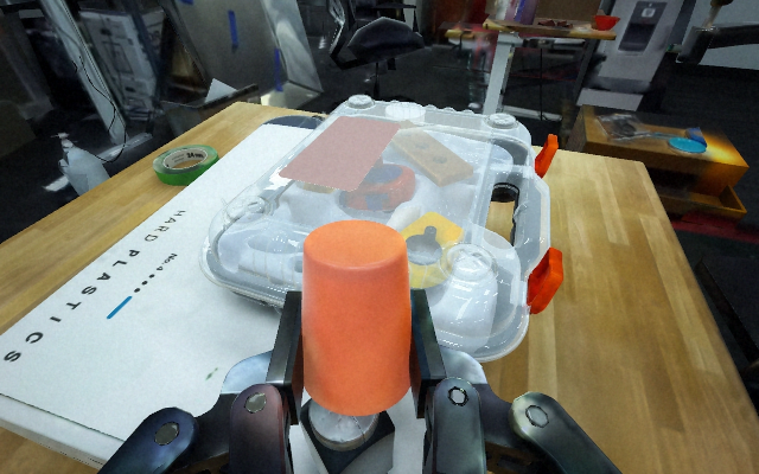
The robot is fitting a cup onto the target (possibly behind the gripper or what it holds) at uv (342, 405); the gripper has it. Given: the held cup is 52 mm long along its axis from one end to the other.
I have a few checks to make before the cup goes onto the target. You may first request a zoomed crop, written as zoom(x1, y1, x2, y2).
zoom(200, 174, 500, 474)
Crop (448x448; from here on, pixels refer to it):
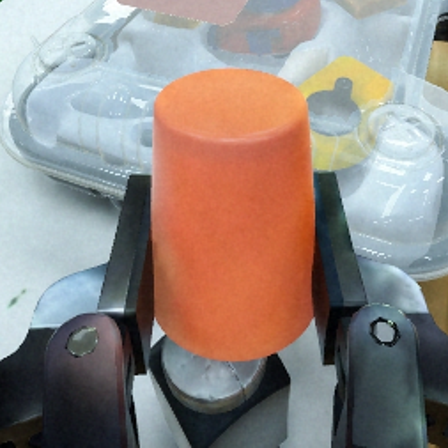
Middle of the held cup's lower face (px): (234, 286)
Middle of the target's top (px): (212, 345)
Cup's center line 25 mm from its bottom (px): (233, 206)
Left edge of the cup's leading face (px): (148, 297)
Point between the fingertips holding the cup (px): (233, 196)
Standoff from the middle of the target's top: 36.9 mm
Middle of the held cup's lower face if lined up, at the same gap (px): (203, 282)
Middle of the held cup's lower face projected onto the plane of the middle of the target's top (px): (239, 350)
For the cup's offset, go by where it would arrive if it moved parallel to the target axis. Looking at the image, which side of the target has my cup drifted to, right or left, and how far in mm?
Right, 7.4 mm
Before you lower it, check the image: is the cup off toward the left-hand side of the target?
No
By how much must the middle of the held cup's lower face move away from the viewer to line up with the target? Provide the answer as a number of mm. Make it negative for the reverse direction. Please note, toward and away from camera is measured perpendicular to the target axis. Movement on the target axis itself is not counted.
2.5
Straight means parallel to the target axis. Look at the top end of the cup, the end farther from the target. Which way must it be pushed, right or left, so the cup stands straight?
Left
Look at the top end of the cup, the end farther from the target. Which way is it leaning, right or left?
Right
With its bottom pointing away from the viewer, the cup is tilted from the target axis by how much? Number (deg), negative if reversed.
-14
